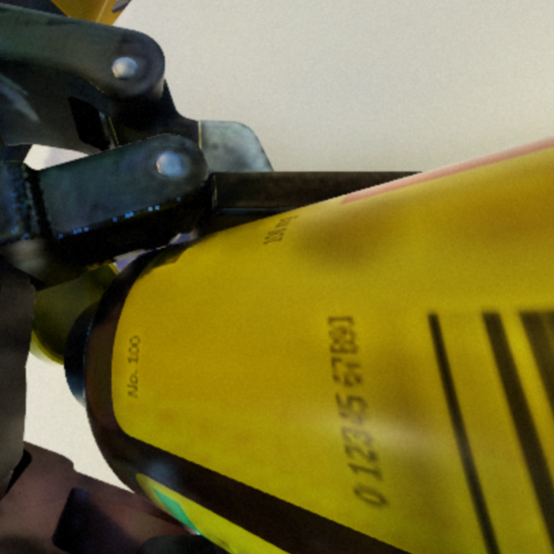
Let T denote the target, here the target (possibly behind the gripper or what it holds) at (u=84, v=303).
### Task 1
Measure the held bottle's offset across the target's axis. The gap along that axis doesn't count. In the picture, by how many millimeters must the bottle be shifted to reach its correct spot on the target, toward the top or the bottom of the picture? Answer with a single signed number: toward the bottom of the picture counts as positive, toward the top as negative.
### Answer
-15.0 mm
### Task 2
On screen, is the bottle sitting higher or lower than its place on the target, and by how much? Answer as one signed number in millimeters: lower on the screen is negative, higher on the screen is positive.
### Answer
-15.0 mm
